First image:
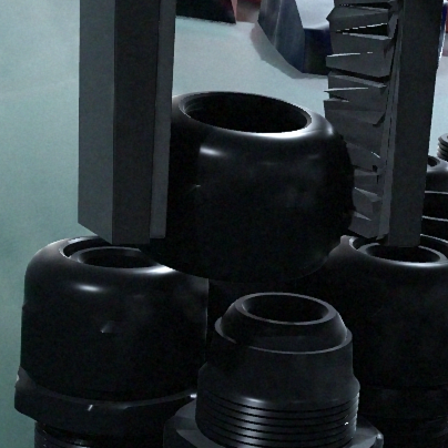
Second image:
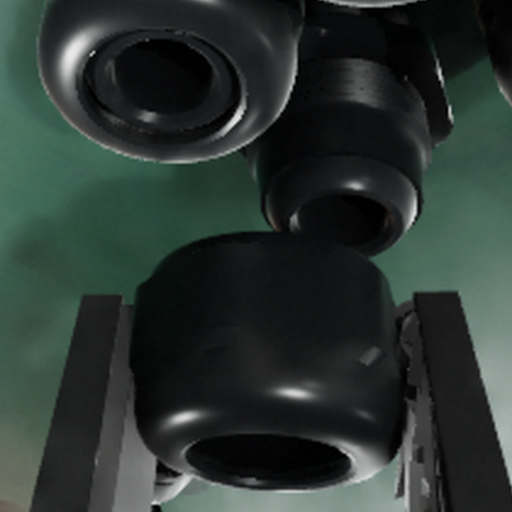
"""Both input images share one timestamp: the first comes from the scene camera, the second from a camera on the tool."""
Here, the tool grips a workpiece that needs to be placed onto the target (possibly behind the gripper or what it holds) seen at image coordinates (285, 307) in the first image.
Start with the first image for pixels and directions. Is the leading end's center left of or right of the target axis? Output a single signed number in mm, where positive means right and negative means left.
-11.7
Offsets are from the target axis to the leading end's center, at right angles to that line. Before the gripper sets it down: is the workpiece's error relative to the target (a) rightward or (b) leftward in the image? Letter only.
b
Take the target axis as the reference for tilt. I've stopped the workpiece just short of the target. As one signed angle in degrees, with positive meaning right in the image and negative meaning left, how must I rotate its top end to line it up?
-2°
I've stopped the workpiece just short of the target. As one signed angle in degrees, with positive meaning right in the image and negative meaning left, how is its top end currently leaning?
2°
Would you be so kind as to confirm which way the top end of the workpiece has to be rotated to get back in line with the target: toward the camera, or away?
Away
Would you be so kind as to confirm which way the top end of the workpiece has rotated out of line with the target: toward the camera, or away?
Toward
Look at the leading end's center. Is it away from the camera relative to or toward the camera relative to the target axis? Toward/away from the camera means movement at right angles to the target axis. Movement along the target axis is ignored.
Toward
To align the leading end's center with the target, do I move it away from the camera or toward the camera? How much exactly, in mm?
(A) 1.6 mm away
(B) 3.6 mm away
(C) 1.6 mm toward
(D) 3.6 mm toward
B
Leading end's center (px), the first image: (230, 244)
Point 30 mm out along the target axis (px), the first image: (298, 159)
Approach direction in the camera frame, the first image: [-0.09, 0.96, 0.28]
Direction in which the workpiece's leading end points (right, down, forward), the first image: [-0.13, 0.92, 0.37]
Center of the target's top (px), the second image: (341, 226)
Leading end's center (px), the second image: (266, 291)
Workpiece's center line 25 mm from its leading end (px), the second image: (267, 453)
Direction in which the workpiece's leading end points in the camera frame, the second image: [0.08, -0.77, 0.63]
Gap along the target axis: 13.1 mm
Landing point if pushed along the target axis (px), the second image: (267, 225)
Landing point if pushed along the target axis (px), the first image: (225, 308)
